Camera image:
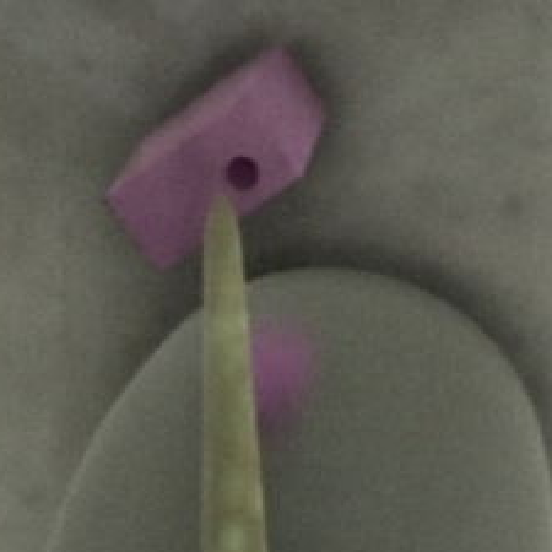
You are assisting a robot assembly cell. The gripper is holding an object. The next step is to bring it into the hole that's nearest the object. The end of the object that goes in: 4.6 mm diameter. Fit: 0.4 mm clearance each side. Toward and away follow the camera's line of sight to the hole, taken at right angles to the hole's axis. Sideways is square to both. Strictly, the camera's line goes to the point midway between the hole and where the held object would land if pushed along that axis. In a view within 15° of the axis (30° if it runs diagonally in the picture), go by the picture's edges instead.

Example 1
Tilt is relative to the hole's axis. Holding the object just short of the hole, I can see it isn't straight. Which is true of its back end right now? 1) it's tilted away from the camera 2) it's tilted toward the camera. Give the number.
2
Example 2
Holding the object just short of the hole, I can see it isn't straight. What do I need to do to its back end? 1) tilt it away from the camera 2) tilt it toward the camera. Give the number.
1
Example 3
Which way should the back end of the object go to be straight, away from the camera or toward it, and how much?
Away from the camera, 6 degrees.
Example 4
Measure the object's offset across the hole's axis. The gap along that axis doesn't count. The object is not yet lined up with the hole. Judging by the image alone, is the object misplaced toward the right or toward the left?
Toward the left
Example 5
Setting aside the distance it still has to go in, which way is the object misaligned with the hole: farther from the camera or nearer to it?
Farther
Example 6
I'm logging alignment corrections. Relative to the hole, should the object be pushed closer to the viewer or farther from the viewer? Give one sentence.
It should be pushed closer to the viewer.
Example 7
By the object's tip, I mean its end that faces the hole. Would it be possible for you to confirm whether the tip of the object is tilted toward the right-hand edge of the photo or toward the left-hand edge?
It is tilted toward the left-hand edge.
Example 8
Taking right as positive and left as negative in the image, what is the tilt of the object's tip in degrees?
-9°
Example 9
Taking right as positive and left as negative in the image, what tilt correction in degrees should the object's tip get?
9°
